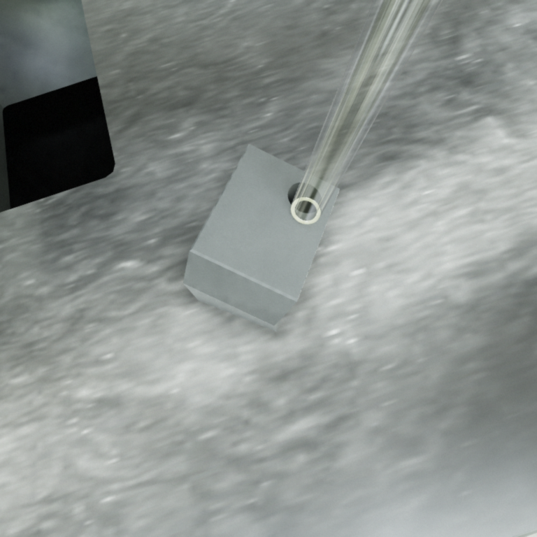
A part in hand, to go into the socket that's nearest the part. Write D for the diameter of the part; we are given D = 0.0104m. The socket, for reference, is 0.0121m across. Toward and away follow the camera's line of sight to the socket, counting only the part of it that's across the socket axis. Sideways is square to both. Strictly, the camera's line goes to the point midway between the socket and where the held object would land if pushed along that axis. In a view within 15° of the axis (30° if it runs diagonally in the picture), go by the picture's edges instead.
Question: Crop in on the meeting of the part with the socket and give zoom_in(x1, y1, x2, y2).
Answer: zoom_in(250, 140, 370, 260)
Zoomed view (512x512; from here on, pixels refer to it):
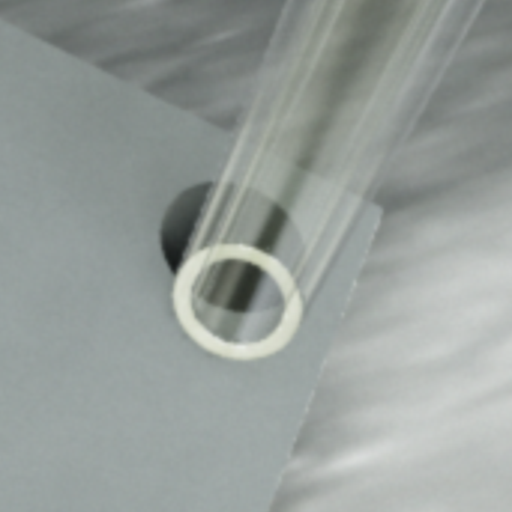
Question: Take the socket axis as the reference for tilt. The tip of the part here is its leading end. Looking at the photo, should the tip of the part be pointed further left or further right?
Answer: It should be pointed further left.
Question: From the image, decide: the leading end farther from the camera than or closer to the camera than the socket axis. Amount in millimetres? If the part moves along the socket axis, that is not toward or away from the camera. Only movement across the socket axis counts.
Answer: Closer, 5.2 mm
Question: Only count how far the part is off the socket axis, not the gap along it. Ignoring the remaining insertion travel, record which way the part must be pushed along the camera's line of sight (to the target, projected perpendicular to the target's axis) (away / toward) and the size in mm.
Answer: Away, 5.2 mm
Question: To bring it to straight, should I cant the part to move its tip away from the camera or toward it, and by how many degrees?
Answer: Tip toward the camera, 6°
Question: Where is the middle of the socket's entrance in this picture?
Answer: (233, 245)
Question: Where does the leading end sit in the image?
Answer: (236, 302)
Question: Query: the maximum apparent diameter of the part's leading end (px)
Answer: 134 px
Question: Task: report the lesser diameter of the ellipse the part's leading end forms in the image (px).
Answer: 115 px
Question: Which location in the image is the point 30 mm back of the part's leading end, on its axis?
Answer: (347, 73)
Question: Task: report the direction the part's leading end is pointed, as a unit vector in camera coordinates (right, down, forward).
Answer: [-0.15, 0.35, 0.93]
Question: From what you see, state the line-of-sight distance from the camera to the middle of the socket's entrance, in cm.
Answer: 14.5 cm
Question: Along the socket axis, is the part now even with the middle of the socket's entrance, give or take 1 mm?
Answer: Yes
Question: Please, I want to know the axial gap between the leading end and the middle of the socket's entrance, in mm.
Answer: 0.8 mm
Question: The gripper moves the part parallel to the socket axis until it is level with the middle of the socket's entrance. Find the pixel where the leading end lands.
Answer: (233, 307)
